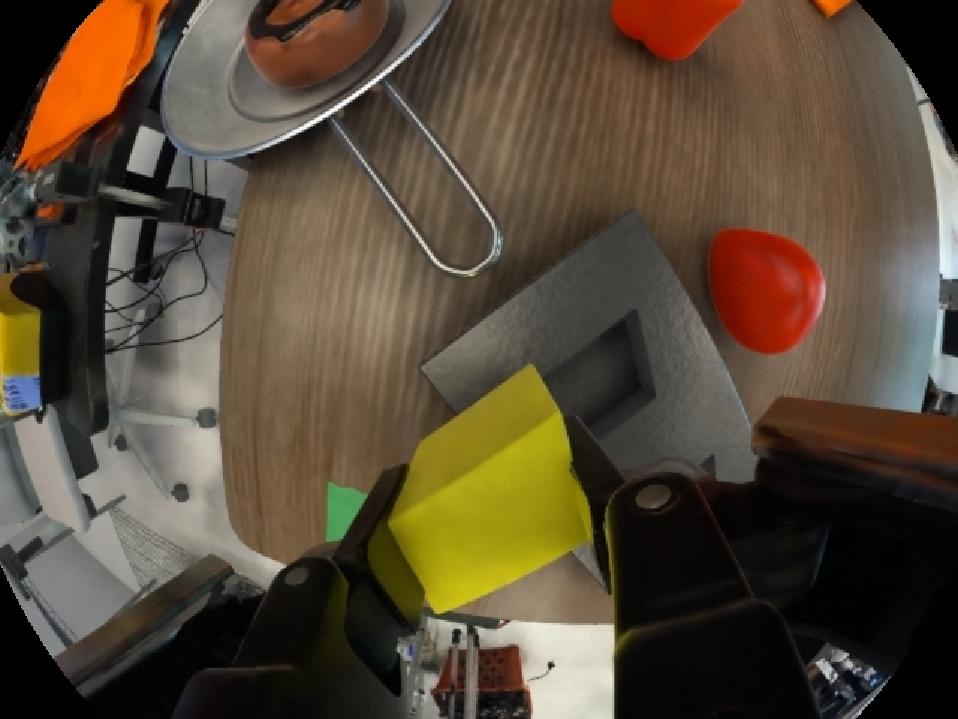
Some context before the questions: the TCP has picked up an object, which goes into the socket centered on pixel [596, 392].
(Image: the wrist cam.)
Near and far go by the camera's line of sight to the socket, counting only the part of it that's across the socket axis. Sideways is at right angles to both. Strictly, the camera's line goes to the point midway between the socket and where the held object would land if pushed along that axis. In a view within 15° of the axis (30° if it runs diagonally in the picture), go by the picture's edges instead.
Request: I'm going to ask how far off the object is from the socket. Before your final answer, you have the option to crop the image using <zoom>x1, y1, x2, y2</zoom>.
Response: <zoom>270, 140, 770, 640</zoom>
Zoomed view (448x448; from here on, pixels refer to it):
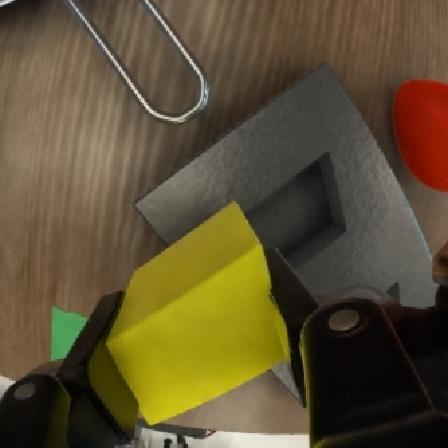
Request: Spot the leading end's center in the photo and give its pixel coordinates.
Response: (196, 276)
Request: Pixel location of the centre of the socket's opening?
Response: (293, 226)
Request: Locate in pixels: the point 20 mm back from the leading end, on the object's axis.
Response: (196, 308)
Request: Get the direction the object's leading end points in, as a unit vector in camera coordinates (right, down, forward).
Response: [0.03, -0.19, 0.98]
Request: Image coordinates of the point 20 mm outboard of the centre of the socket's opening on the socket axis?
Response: (312, 244)
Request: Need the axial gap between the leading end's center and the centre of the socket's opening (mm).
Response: 9.0 mm
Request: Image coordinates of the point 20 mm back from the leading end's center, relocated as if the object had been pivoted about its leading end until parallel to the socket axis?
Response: (196, 306)
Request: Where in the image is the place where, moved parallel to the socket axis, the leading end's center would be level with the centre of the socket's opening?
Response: (196, 266)
